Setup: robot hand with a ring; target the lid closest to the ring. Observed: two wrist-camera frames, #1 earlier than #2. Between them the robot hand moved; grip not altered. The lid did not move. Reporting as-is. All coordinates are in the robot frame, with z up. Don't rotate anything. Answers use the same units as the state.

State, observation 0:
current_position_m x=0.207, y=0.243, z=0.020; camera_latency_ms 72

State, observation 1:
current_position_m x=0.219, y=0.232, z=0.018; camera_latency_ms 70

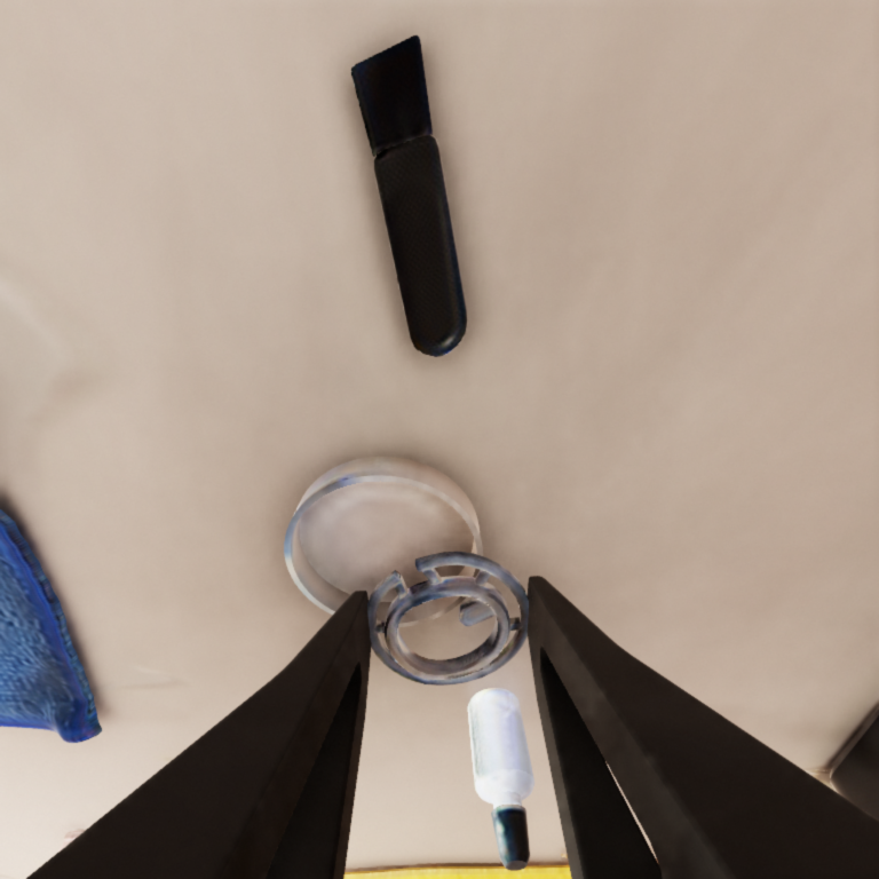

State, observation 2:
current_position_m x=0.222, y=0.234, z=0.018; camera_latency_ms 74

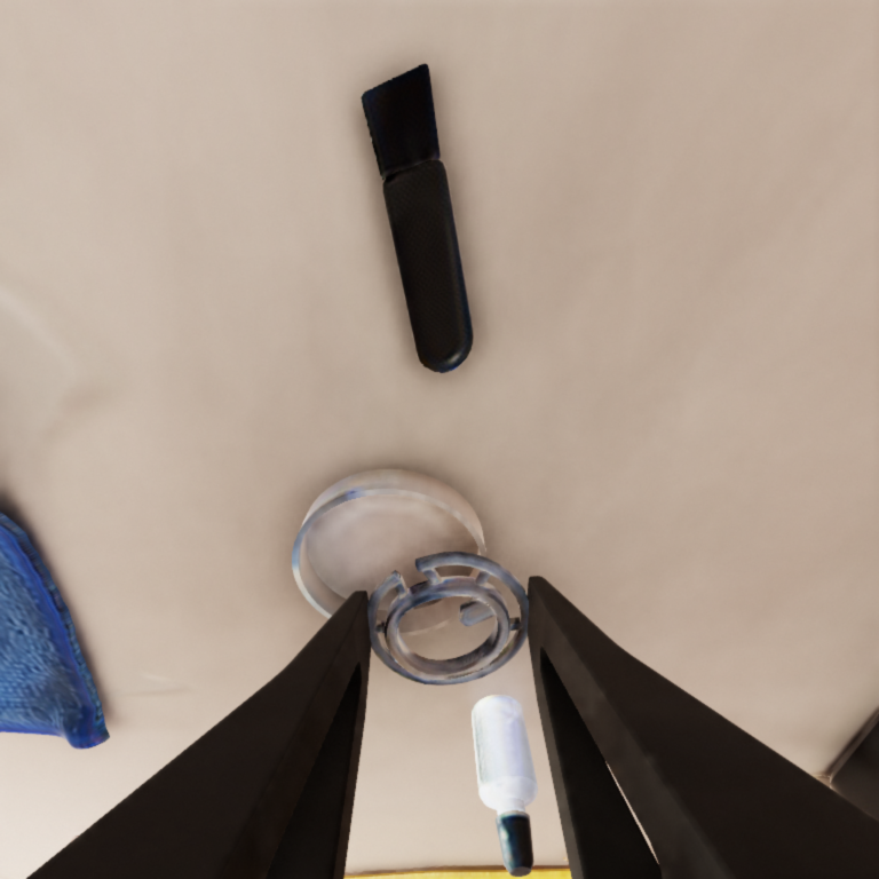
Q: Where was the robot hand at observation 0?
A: x=0.207, y=0.243, z=0.020
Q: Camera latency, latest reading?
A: 74 ms
